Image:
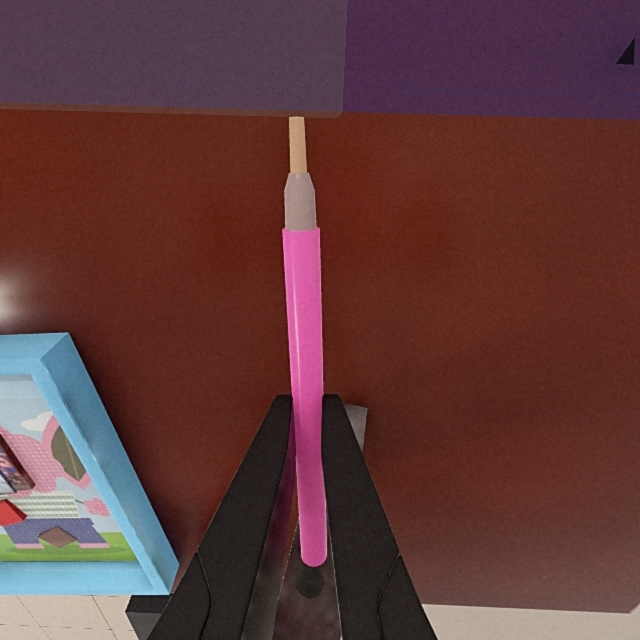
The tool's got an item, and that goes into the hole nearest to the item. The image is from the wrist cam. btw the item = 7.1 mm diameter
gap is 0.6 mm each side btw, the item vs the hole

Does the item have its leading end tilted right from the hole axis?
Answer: yes
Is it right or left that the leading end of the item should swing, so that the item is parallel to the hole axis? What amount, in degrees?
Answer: 11° left
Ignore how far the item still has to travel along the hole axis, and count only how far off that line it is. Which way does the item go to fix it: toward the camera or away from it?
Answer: Toward the camera, 2.6 mm.
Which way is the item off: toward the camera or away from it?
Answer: Away from the camera, 2.6 mm.
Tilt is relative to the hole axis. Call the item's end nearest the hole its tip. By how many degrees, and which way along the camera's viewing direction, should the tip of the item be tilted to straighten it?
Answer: 7° away from the camera
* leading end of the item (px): (314, 554)
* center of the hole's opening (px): (309, 581)
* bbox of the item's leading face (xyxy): [301, 542, 327, 566]
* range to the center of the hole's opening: 13.2 cm
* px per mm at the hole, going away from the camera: 3.8
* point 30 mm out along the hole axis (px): (324, 521)
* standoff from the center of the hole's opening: 9.5 mm
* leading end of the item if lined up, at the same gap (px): (314, 564)
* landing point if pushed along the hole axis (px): (309, 571)
